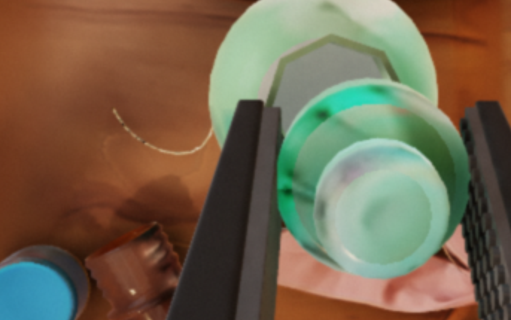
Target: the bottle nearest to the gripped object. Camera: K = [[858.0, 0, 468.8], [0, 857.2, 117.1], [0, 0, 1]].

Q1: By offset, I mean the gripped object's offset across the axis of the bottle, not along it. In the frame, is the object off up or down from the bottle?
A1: down

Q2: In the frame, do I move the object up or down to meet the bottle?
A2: up

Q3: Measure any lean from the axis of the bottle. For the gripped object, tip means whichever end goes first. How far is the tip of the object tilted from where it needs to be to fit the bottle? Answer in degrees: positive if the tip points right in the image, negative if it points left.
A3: +3.4°

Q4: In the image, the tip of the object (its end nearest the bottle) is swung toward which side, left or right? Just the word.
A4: right

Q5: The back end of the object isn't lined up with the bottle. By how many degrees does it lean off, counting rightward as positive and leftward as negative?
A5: -3.4°

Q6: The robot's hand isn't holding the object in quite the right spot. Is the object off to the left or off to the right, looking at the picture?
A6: It's off to the right.

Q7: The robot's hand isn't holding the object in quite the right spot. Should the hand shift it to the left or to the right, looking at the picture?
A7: It should shift it to the left.

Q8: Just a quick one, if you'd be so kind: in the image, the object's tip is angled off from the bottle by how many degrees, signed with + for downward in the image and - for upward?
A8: -2.6°
